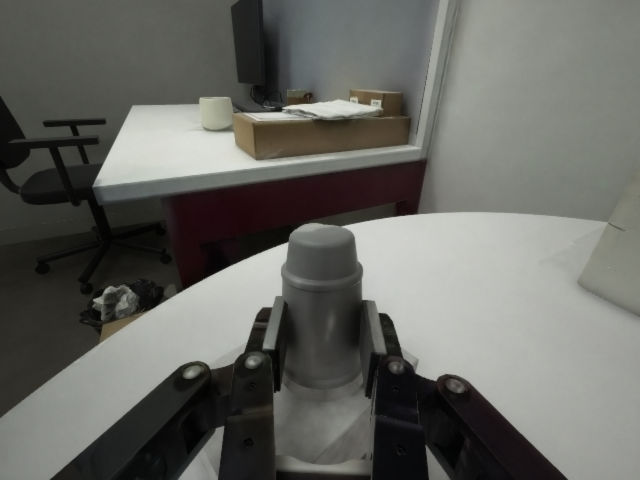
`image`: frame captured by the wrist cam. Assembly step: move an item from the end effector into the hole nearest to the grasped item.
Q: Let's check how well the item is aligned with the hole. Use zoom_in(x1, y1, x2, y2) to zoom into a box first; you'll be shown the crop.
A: zoom_in(130, 160, 440, 470)
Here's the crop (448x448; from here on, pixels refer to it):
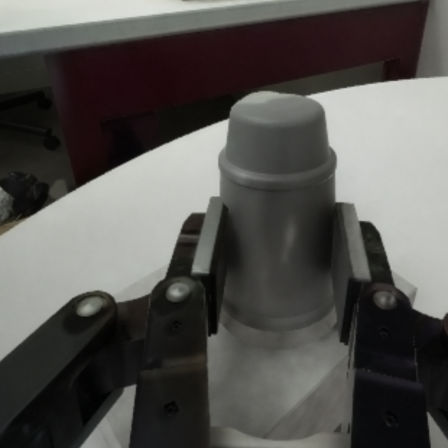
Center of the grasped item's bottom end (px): [277, 285]
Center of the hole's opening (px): [277, 286]
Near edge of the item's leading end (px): [275, 335]
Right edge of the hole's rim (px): [344, 288]
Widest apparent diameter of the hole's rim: 135 px
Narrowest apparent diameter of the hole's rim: 111 px
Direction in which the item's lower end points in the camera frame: [-0.01, 0.94, 0.33]
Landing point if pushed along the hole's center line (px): [277, 295]
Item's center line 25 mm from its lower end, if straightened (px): [279, 233]
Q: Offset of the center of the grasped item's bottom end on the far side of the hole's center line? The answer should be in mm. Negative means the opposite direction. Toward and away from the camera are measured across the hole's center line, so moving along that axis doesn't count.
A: -4.2
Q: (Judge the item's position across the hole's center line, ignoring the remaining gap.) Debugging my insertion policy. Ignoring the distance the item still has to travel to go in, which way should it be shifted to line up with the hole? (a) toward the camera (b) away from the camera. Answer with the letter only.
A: b
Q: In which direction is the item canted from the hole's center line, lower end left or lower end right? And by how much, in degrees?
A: 1° right
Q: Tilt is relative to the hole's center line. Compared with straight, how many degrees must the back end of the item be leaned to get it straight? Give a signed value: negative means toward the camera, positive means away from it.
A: -9°
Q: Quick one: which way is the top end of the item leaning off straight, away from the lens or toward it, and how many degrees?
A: Away from the lens, 9°
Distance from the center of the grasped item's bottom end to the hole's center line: 4.2 mm
